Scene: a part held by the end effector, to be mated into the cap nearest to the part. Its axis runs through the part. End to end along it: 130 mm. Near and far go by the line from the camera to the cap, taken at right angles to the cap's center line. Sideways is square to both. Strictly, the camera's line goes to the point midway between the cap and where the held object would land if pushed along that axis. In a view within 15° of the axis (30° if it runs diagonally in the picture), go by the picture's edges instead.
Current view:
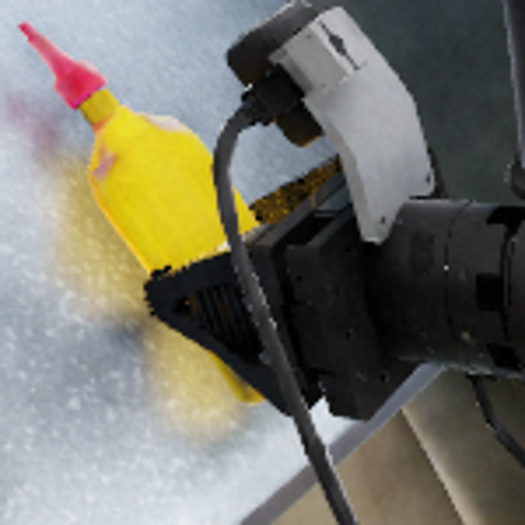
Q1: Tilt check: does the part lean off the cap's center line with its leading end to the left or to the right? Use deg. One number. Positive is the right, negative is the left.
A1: 3
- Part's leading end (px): (92, 98)
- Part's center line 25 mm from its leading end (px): (132, 150)
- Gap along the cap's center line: 1.4 mm
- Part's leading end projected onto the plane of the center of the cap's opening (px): (89, 95)
